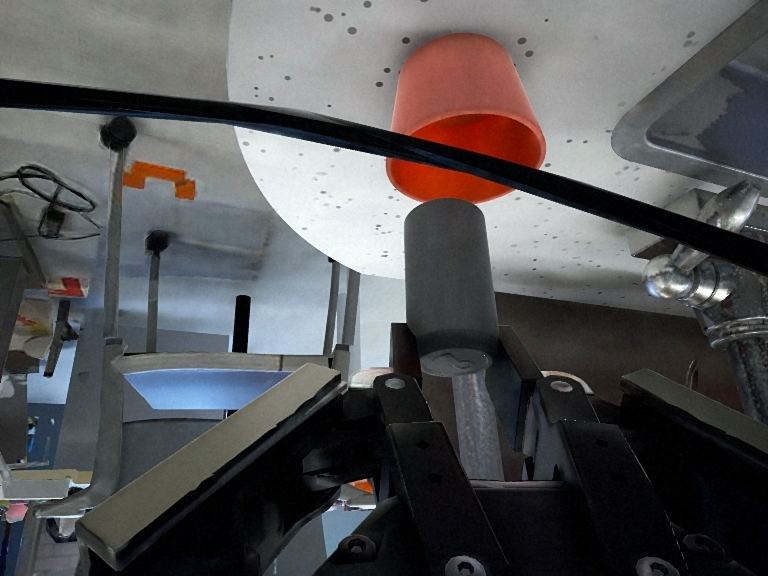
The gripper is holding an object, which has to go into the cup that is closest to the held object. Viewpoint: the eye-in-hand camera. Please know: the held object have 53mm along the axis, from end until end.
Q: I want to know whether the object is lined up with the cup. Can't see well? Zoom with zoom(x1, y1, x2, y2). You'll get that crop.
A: zoom(190, 60, 560, 430)
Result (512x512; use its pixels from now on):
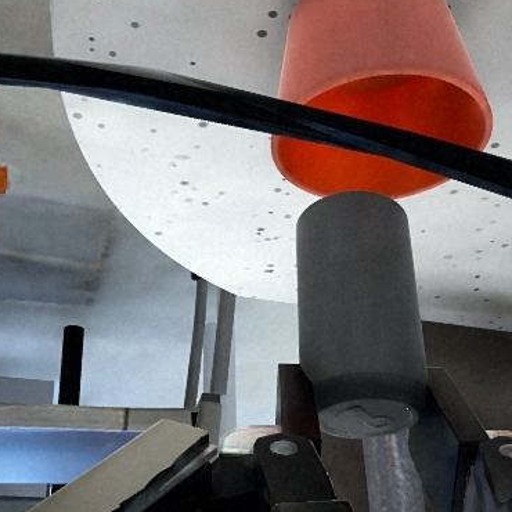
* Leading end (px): (351, 221)
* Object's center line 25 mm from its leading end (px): (357, 307)
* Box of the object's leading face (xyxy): [296, 185, 405, 253]
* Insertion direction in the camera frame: [-0.03, -0.92, 0.39]
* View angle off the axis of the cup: 55°
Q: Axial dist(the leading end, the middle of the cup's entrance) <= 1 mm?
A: No
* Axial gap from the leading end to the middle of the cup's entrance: 22 mm
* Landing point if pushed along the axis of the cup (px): (344, 146)
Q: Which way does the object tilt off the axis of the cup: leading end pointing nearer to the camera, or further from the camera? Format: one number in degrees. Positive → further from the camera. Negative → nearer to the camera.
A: 8
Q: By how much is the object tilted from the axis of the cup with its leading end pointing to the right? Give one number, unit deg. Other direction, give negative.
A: 0
